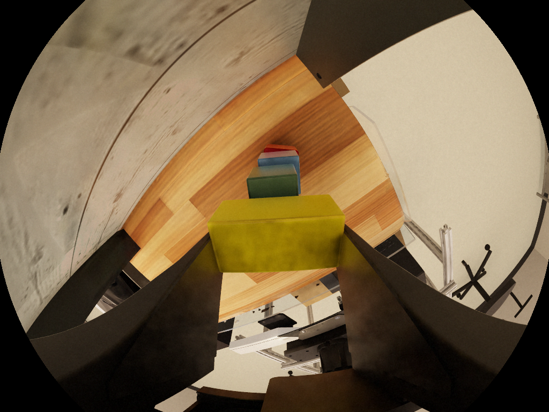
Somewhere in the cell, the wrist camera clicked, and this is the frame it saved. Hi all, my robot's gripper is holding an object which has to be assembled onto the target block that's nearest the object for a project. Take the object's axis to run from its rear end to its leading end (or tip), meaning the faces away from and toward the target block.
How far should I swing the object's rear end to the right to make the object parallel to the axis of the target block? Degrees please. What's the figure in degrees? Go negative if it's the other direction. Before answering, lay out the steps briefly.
Leading end at (277, 220)
20 mm back along its center line: (277, 238)
If it were straight, that would be at (277, 240)
The difference has a component of 0.2 px to the right
At about 2.08 px/mm, that's 0.2 / 2.08 = 0.1 mm
Its rear end leans asin(0.1 / 20) = 0° that way
Final answer: 0

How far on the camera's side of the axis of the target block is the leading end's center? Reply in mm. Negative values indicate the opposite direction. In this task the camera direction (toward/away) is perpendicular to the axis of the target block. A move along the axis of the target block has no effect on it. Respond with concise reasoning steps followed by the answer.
Leading end at (277, 220), target block at (273, 200)
Gap along the axis ≈ 6.9 mm
Pushed straight on, it lands at (277, 214)
Its miss has a component of 14.4 px further from the camera
Scale that way ≈ 1.53 px/mm
Offset = 14.4 / 1.53 = 9.4 mm
Final answer: -9.4

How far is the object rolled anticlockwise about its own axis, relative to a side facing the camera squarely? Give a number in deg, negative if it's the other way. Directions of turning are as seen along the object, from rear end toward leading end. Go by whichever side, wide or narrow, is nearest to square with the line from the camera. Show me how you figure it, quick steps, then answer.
Across its leading end, its midline runs from (226, 222) to (328, 217)
Square to the camera, that would run from (225, 220) to (328, 219)
So it's rolled about 3° anticlockwise
Final answer: 3

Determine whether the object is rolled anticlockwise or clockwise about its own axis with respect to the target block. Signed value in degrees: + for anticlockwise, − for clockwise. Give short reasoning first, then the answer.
Across its leading end, its midline runs from (226, 222) to (328, 217)
Matched to the target block, that would run from (226, 224) to (328, 215)
So it's rolled about 2° clockwise
Final answer: -2

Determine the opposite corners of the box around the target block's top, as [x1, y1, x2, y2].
[245, 174, 299, 223]

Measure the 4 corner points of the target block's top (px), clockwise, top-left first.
(245, 179), (297, 174), (299, 220), (253, 223)

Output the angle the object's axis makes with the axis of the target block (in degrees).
3
